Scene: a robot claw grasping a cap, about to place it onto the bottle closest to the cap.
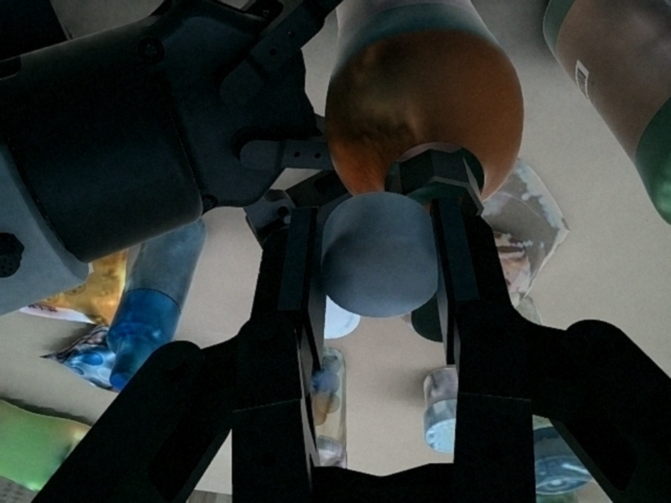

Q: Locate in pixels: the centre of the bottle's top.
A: (437, 214)
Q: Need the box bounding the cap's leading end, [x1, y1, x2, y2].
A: [323, 189, 435, 272]
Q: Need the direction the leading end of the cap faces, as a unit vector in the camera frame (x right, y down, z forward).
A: [0.03, -0.69, 0.72]
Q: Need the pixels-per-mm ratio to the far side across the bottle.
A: 3.0
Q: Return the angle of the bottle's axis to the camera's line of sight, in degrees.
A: 38
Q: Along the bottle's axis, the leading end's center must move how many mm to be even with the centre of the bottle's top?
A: 3.6 mm
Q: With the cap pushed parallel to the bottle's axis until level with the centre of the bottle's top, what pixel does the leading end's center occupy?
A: (378, 225)
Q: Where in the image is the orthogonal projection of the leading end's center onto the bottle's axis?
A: (439, 222)
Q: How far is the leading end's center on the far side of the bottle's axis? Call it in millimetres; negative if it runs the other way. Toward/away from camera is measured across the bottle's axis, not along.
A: 1.1
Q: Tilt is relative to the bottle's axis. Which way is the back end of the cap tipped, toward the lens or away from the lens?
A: Away from the lens
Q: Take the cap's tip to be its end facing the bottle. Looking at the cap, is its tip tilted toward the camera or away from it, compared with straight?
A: toward
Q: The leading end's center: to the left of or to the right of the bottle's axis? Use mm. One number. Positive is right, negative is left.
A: -16.0
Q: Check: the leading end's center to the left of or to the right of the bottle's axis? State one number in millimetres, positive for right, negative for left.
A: -16.0
